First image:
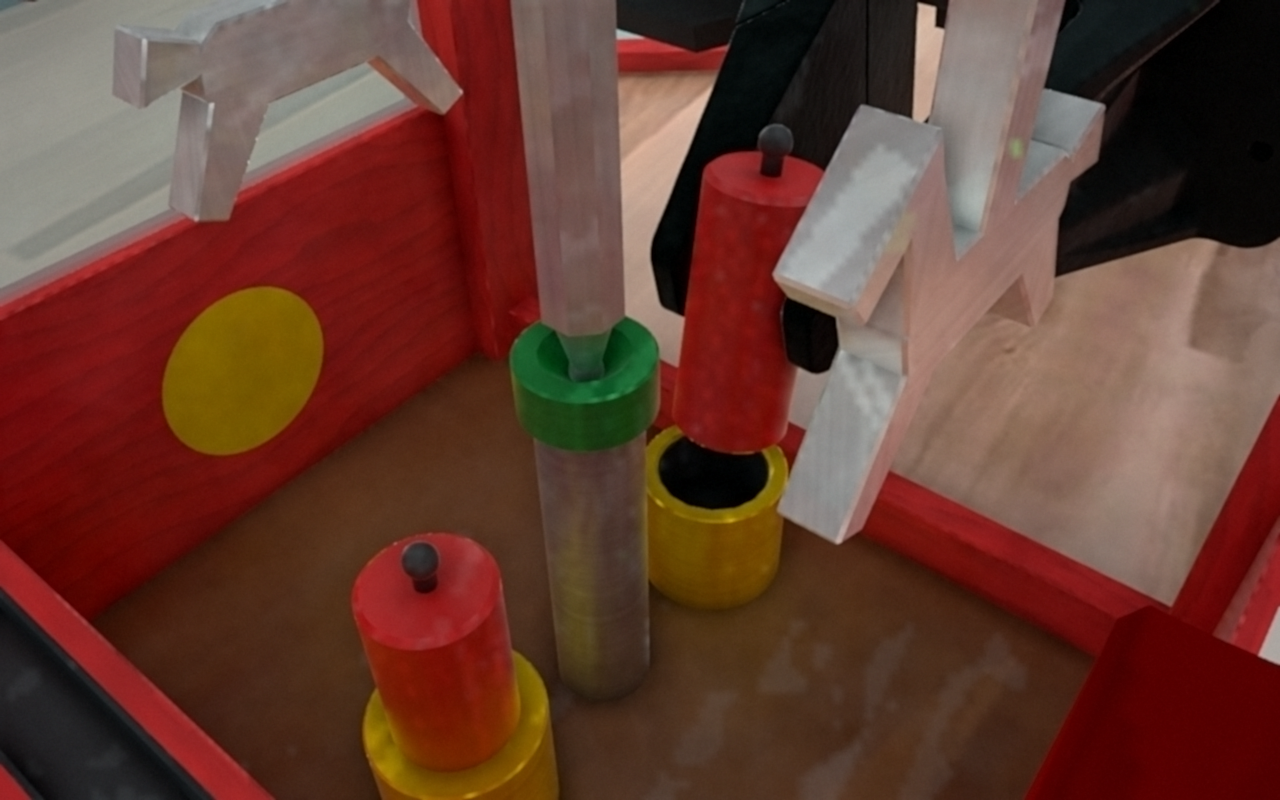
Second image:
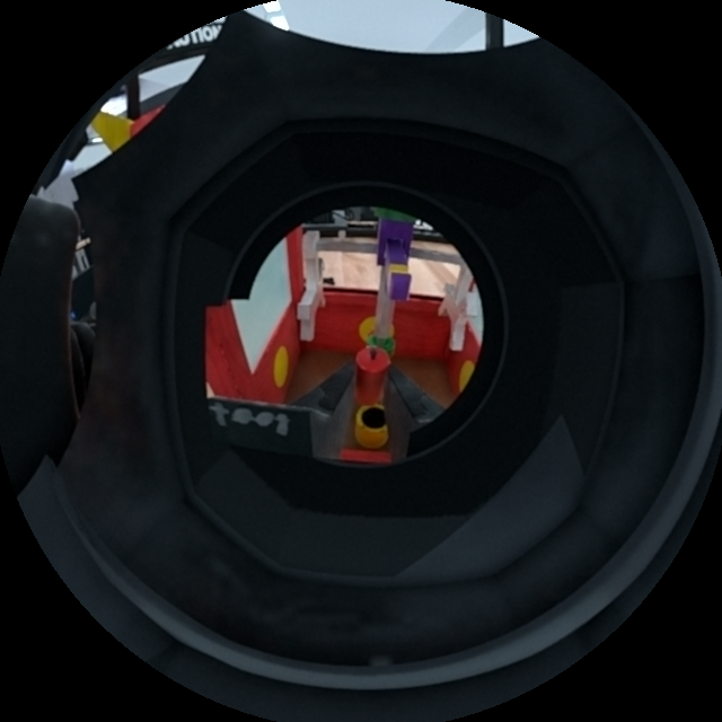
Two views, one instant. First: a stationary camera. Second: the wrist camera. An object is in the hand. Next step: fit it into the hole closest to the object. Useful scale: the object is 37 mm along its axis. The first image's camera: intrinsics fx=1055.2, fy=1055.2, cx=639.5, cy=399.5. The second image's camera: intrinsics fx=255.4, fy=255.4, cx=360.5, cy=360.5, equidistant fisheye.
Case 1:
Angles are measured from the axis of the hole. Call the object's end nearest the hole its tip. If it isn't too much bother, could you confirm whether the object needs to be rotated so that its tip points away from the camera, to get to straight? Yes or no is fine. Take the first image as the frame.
Yes

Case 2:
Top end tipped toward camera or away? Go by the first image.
away

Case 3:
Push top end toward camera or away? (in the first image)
toward

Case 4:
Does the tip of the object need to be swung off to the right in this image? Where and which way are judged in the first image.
Yes.

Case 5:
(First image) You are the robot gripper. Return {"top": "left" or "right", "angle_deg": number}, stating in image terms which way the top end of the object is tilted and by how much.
{"top": "right", "angle_deg": 5}

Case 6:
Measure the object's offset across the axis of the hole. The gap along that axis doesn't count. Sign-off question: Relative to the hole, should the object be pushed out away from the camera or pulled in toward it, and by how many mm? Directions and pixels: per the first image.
Out away from the camera, 6.3 mm

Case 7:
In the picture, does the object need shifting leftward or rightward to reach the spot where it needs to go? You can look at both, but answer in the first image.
It needs shifting leftward.

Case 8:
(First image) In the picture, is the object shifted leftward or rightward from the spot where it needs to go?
It's shifted rightward.
